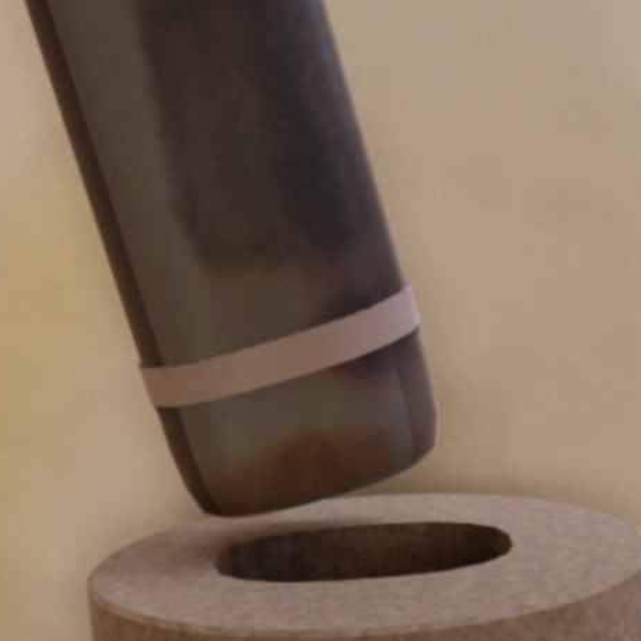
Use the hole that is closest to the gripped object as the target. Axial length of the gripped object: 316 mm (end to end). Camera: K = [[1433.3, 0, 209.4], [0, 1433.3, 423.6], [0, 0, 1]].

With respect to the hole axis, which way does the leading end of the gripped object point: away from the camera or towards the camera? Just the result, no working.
away
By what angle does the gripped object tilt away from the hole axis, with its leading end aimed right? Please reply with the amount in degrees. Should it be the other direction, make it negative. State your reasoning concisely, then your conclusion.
Leading end at [320, 475]
50 mm back along its center line: [189, 51]
If it were straight, that would be at [283, 35]
The difference has a component of 92.6 px left
At about 9.11 px/mm, that's 92.6 / 9.11 = 10.2 mm
Its tail end leans asin(10.2 / 50) = 12° that way, so its leading end points right
Answer: 12
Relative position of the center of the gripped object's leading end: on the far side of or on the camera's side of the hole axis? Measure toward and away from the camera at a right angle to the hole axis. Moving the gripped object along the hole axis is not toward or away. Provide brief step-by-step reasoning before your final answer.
Leading end at [320, 475], hole at [361, 550]
Gap along the axis ≈ 7.2 mm
Pushed straight in, it lands at [325, 536]
Its miss has a component of 16.2 px away from the camera
Scale that way ≈ 2.0 px/mm
Offset = 16.2 / 2.0 = 8.1 mm
Answer: far side
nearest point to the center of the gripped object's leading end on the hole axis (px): [356, 486]
